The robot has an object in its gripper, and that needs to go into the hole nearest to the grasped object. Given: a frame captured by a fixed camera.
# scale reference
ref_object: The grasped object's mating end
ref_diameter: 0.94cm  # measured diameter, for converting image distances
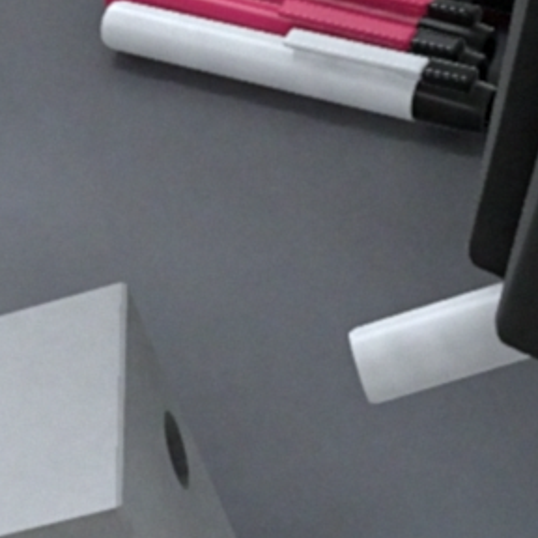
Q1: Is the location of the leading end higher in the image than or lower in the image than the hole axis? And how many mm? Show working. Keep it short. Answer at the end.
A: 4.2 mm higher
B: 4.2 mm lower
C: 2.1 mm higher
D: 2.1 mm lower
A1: Leading end at (359, 367), hole at (176, 449)
Gap along the axis ≈ 23.2 mm
Pushed straight in, it lands at (179, 414)
Its miss has a component of 33.8 px up in the image
Scale that way ≈ 8.01 px/mm
Offset = 33.8 / 8.01 = 4.2 mm
Answer: A

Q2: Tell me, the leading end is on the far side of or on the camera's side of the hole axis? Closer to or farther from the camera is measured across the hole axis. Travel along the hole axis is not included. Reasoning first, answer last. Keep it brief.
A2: Leading end at (359, 367), hole at (176, 449)
Gap along the axis ≈ 23.2 mm
Pushed straight in, it lands at (179, 414)
Its miss has a component of 11.5 px away from the camera
Scale that way ≈ 1.62 px/mm
Offset = 11.5 / 1.62 = 7.1 mm
Answer: far side

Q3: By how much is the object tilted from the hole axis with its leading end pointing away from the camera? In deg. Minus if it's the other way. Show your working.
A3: If it were straight, the object would be seen about 84° from end-on
It's seen about 86° from end-on
Its tail end leans 86 - 84 = 2° away from the camera, so its leading end points towards the camera
Answer: -2

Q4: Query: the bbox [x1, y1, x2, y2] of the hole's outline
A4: [163, 409, 189, 489]

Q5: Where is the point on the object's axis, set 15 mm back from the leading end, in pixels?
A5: (480, 331)

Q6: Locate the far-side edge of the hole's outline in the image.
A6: (184, 447)

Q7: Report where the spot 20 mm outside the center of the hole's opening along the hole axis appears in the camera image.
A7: (335, 409)
